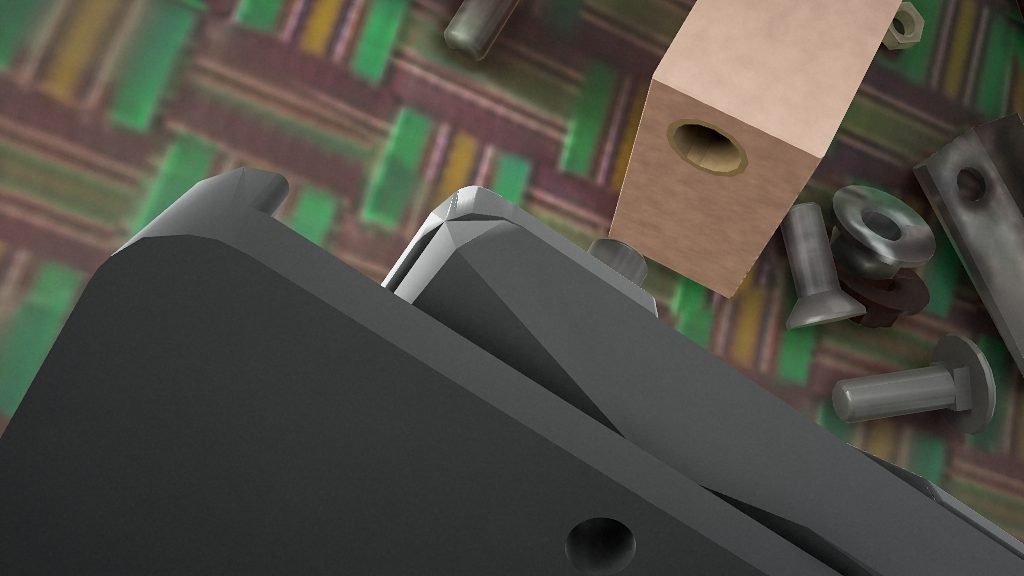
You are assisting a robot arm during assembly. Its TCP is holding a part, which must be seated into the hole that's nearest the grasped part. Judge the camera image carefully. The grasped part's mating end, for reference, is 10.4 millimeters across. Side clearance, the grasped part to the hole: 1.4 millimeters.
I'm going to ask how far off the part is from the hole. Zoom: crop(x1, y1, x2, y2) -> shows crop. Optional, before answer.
crop(540, 60, 870, 390)
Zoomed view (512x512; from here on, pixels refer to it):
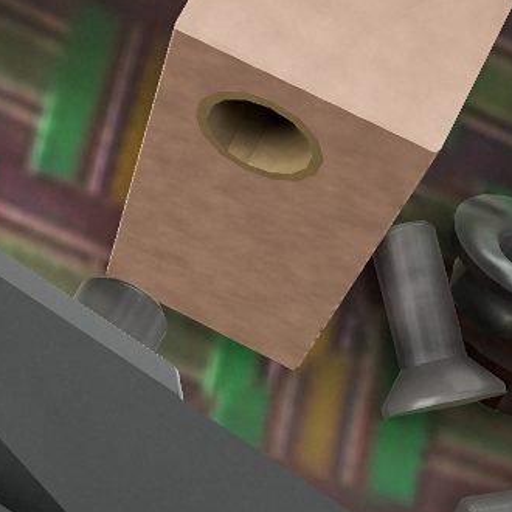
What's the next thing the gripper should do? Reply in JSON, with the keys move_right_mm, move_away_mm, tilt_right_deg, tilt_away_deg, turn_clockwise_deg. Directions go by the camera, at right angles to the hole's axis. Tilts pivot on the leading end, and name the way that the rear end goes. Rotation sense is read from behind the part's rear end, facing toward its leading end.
{"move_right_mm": 3.8, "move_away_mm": 7.4, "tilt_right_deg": 0, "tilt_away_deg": -1, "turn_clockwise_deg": 0}
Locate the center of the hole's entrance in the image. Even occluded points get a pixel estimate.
[258, 137]
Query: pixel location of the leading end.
[128, 298]
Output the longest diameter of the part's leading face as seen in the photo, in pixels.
97 px
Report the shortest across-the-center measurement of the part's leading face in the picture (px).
38 px
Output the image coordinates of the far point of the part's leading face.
[120, 315]
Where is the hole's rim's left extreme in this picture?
[208, 110]
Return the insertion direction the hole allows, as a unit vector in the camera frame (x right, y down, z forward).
[0.49, -0.81, 0.32]
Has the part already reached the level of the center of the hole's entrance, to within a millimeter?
No
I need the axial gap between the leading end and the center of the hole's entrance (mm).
29.1 mm
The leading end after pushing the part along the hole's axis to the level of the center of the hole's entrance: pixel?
[245, 91]
